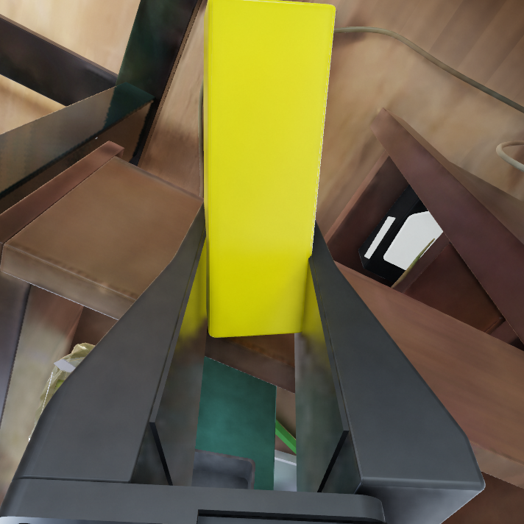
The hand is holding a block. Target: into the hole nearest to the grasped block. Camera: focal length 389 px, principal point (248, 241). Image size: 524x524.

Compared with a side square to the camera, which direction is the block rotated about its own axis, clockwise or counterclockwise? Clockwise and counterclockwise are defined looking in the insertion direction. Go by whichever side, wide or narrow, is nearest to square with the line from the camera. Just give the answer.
Counterclockwise
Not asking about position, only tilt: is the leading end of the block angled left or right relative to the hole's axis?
Right
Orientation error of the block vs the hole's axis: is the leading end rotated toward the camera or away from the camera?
Toward
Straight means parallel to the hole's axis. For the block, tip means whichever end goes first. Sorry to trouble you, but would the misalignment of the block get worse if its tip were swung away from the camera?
No
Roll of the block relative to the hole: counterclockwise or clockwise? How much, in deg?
12.7 degrees counterclockwise
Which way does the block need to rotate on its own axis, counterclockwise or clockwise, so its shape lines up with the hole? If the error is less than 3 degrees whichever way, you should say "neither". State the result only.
Clockwise
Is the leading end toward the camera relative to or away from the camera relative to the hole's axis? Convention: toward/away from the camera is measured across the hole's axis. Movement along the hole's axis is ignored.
Away
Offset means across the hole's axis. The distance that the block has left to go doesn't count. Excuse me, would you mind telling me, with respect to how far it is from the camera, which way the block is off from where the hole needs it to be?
Too far from the camera
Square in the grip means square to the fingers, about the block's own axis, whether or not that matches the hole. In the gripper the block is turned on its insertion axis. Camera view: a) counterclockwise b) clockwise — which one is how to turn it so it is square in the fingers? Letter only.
b
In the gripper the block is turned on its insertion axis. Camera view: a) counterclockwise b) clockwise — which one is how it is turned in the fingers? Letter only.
a
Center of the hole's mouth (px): (216, 490)
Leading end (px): (250, 310)
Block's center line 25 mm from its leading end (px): (254, 235)
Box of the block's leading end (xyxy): [204, 288, 305, 339]
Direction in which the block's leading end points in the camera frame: [-0.04, 0.93, 0.37]
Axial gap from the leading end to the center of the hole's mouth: 93.8 mm
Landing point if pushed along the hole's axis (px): (219, 474)
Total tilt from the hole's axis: 11.1 degrees
